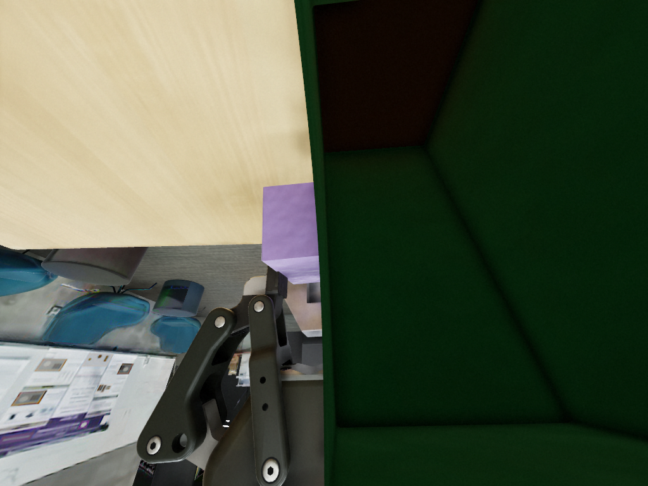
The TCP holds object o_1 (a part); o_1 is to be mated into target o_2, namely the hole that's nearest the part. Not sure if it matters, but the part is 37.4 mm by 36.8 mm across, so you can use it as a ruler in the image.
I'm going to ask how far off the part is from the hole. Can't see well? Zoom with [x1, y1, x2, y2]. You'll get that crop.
[180, 150, 390, 360]
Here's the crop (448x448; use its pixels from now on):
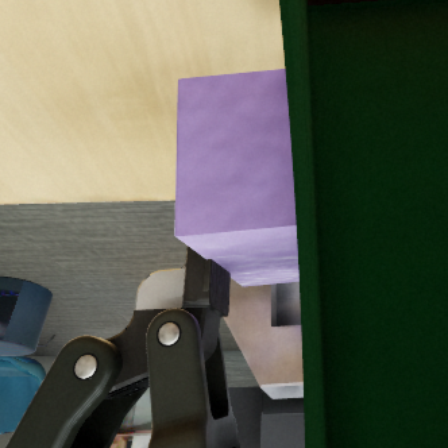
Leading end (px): (287, 232)
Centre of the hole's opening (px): (320, 272)
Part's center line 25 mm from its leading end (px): (281, 213)
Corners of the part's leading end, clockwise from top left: (238, 191), (330, 183), (341, 277), (241, 286)
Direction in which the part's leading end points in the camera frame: [0.03, 0.33, 0.94]
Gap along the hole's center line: 8 mm
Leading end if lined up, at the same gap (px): (319, 264)
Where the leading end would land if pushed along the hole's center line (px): (290, 242)
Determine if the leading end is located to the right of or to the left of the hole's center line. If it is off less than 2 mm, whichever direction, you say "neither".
Left
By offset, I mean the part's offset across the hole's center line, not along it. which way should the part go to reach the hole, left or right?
right
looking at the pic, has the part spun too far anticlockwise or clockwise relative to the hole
anticlockwise
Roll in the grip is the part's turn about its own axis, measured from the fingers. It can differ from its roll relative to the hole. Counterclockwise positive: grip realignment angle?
-3.0°
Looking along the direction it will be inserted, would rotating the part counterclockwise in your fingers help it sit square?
No
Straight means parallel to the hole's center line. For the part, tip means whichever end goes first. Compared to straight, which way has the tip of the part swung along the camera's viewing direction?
Away from the camera
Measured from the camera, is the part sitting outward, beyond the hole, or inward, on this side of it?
Outward
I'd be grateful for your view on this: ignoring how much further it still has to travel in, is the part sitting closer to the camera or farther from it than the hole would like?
farther
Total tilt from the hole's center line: 13.4°
